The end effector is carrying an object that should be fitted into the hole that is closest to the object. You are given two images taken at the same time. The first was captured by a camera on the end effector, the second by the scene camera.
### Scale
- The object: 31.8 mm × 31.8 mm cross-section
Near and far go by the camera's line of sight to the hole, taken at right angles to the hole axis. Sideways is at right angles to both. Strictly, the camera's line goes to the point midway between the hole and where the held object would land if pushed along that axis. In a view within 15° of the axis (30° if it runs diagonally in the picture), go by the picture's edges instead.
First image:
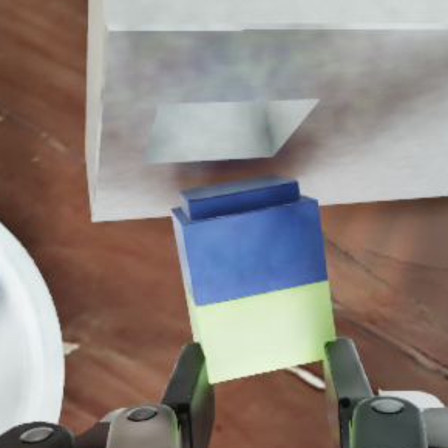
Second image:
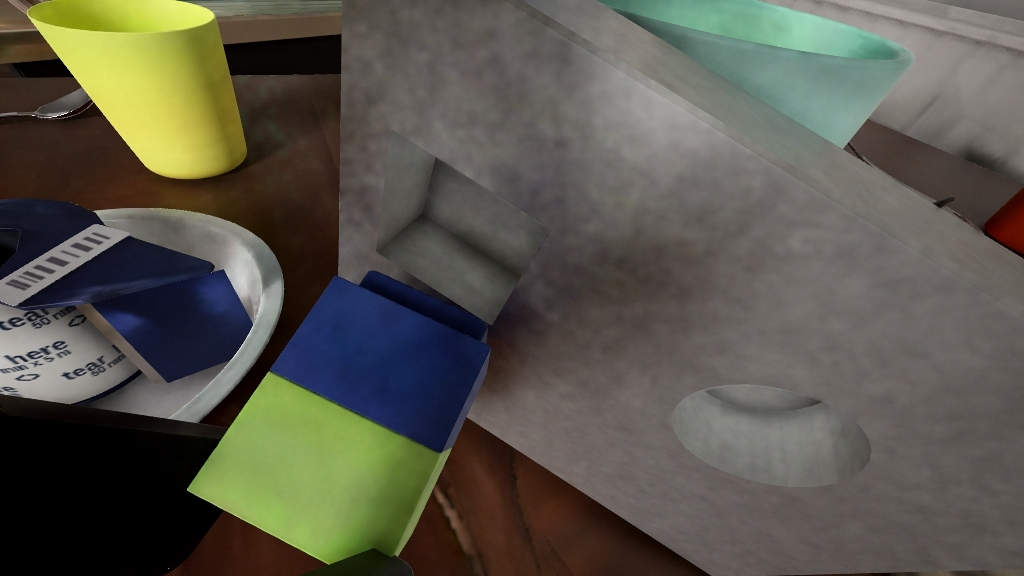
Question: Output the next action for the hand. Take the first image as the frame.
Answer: Tilt the object's tail end 22.6° closer to the camera, pivoting on its leading end. Roll it 6.7° clockwise, as seen from its tail end. Move the object 0.9 mm left and 14.2 mm closer to the camera. Then push it straight in.
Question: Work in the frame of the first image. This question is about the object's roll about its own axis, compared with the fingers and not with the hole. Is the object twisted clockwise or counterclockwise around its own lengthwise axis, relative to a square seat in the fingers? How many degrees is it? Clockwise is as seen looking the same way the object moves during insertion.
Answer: clockwise, 13.7°
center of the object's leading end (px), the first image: (235, 186)
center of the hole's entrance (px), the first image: (224, 134)
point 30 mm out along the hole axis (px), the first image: (242, 262)
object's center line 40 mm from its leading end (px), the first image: (259, 337)
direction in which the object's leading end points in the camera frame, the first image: [-0.16, -0.97, -0.20]
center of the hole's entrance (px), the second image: (448, 242)
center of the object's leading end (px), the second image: (433, 313)
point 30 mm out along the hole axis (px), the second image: (350, 341)
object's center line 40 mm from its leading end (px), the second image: (330, 499)
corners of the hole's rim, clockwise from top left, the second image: (391, 128), (550, 228), (491, 325), (375, 251)
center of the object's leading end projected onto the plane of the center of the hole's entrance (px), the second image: (453, 290)
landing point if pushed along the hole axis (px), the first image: (230, 154)
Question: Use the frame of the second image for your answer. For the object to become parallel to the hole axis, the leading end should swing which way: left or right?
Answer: right
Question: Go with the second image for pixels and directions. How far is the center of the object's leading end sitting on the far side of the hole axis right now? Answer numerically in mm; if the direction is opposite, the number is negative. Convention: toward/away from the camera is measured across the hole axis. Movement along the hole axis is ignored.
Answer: +11.8
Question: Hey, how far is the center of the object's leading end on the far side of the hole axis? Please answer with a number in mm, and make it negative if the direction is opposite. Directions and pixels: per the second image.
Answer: +11.8
